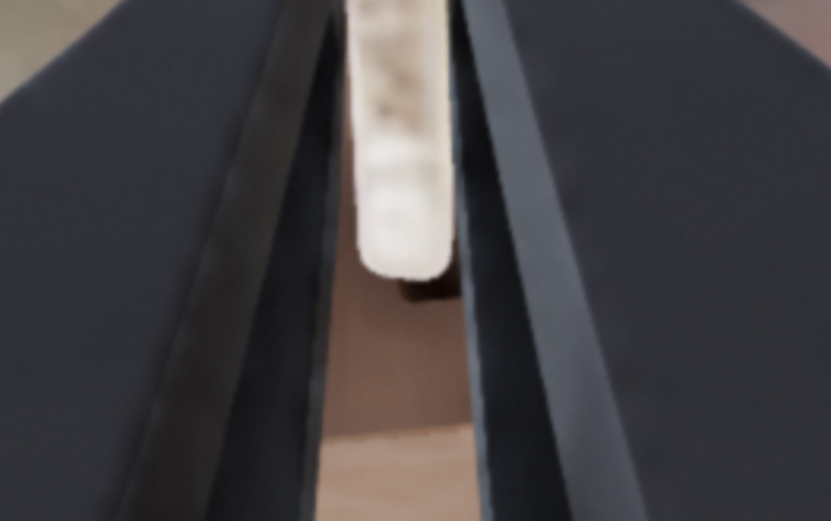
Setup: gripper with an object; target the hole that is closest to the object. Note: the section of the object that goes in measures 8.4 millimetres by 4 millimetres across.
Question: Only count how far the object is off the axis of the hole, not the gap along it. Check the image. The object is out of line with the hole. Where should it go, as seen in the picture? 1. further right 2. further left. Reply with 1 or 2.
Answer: 1
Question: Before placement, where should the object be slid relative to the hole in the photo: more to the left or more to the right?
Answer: It should be slid more to the right.
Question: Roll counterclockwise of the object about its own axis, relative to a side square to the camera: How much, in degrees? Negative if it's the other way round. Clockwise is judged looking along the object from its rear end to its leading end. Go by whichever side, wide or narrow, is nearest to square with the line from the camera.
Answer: -9
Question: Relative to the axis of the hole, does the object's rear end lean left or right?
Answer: Right
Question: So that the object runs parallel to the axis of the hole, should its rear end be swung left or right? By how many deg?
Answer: Left, 8 degrees
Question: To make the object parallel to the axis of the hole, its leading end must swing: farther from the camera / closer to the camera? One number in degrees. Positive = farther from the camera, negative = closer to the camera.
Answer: +1
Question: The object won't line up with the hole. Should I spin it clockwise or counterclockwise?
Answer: Spin it 8° counterclockwise.
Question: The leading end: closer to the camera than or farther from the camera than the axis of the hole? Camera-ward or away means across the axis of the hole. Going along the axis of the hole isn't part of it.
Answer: Closer
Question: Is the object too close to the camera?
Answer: Yes.
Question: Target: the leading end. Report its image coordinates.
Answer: (406, 262)
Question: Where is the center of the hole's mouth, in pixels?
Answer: (445, 270)
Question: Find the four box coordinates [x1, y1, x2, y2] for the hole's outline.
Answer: [398, 239, 493, 302]
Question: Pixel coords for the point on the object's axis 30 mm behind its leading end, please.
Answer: (401, 42)
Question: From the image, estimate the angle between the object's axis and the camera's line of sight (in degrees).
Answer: 30 degrees
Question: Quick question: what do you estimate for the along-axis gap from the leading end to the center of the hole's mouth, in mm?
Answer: 19.3 mm
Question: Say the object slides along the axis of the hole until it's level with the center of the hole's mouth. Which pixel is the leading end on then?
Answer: (434, 365)
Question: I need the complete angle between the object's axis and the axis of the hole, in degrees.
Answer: 8 degrees
